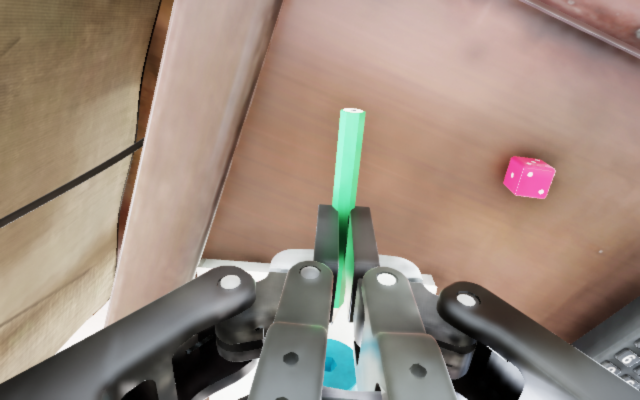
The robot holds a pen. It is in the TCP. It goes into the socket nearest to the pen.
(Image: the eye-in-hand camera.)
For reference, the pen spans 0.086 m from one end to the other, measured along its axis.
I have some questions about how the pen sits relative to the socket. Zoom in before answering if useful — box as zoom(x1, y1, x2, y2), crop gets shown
zoom(280, 300, 380, 400)
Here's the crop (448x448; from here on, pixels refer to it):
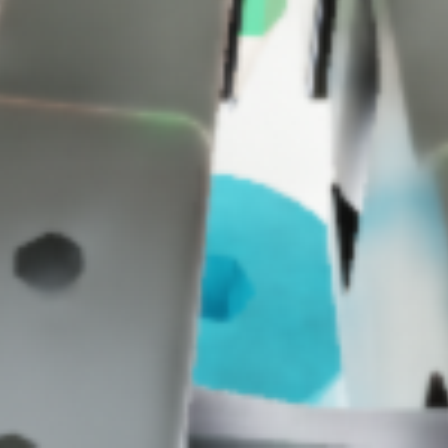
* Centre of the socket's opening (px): (209, 286)
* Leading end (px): (230, 112)
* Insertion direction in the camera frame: [-0.07, 0.91, 0.42]
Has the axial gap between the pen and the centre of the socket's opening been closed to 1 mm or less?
No
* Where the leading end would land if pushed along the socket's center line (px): (209, 300)
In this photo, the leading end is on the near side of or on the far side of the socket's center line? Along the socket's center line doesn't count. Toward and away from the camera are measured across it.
Near side
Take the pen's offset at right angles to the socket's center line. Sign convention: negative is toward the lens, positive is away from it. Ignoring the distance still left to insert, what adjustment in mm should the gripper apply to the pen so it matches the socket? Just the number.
1.7
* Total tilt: 1°
